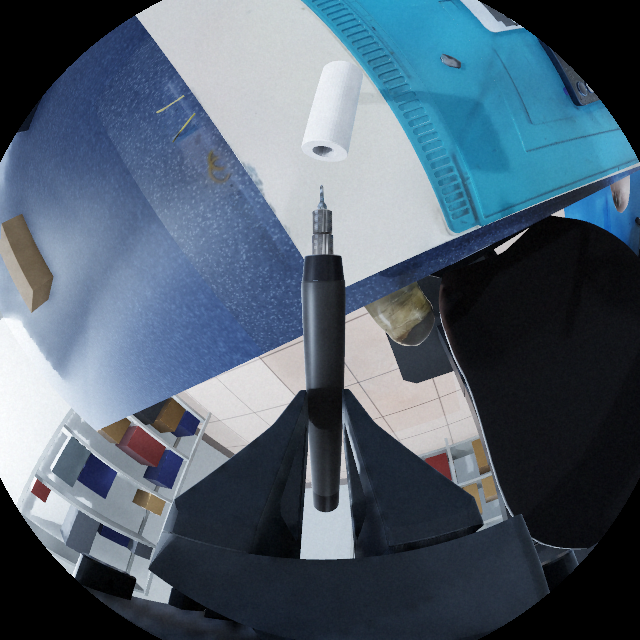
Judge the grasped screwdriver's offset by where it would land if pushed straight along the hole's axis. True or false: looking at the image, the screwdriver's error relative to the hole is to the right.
True
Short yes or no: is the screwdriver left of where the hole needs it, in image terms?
No
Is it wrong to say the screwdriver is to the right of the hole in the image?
No
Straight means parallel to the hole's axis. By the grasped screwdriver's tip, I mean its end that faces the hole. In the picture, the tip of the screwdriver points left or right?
left
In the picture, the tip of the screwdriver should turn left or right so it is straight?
right
